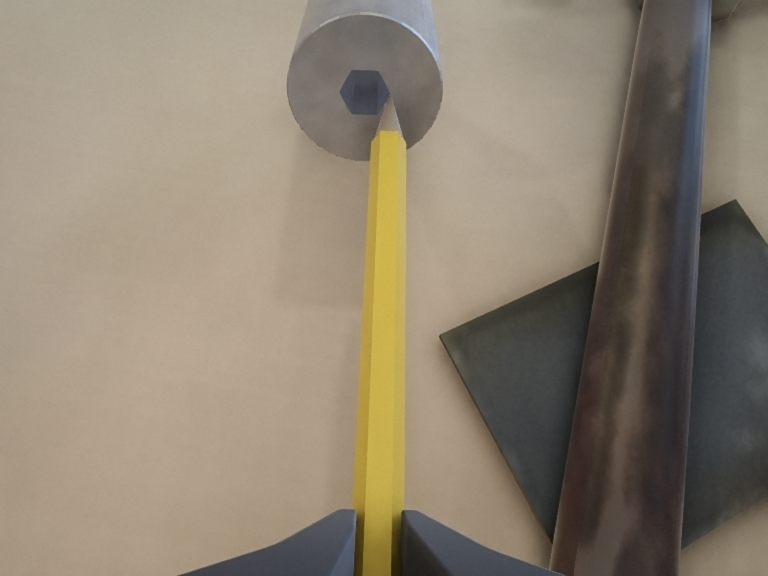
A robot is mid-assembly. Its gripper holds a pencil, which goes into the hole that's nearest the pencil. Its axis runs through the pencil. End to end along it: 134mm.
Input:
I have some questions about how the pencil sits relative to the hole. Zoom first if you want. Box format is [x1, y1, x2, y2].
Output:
[310, 0, 500, 190]
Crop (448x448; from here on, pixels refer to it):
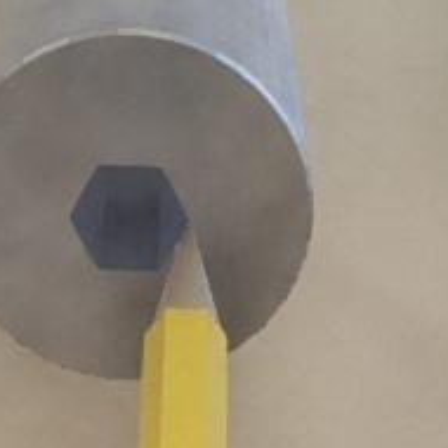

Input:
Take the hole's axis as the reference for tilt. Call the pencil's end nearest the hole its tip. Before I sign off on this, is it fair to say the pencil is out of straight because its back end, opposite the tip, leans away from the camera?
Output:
Yes

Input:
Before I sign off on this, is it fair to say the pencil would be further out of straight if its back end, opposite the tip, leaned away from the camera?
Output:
Yes

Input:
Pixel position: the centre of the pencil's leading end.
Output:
(188, 229)

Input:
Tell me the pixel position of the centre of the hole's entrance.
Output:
(129, 219)

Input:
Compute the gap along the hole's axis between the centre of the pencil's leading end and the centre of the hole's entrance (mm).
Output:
2.8 mm

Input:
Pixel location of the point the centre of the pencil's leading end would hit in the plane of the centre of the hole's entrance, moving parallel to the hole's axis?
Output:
(188, 217)

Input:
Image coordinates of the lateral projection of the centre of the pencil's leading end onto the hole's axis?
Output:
(128, 231)
